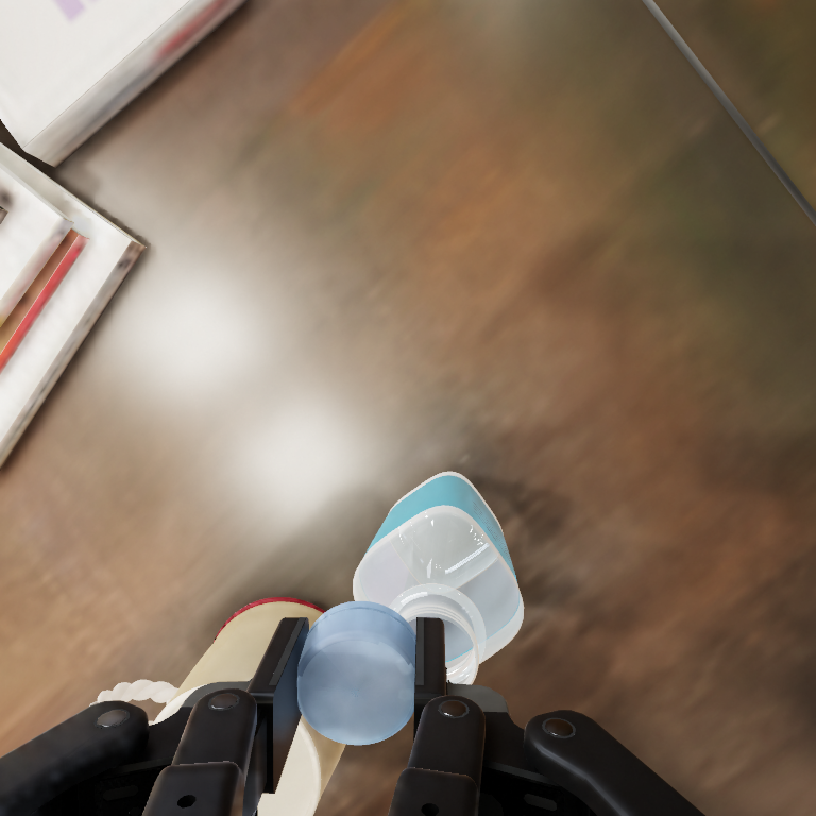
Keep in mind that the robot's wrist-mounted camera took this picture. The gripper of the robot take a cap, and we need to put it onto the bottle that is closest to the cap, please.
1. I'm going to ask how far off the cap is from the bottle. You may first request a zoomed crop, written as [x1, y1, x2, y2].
[130, 406, 540, 816]
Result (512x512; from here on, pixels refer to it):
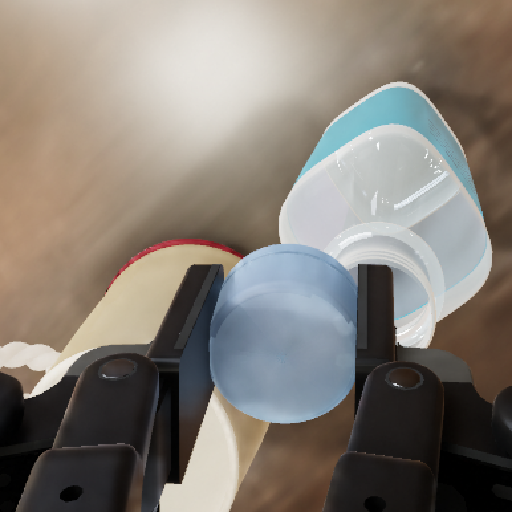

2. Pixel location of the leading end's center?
(290, 310)

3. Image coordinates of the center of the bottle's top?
(375, 317)

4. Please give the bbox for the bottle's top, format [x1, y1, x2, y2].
[316, 258, 435, 376]

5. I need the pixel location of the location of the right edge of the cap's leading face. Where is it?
(361, 324)

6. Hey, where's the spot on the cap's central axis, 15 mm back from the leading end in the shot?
(283, 354)

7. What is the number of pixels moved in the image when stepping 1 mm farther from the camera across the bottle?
4.3

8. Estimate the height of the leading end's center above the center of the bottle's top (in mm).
10.4 mm

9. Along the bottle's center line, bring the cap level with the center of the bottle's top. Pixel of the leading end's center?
(297, 289)

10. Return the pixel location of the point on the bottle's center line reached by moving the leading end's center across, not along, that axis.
(373, 340)

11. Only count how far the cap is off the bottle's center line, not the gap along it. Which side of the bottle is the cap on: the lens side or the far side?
the lens side

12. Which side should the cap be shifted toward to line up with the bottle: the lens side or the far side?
the far side

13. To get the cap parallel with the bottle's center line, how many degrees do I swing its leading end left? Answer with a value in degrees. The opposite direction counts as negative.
-6

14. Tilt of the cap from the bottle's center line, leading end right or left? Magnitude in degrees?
left, 6 deg

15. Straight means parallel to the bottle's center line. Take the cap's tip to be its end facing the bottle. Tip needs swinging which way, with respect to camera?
Away from the camera.

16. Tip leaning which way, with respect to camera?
Toward the camera.
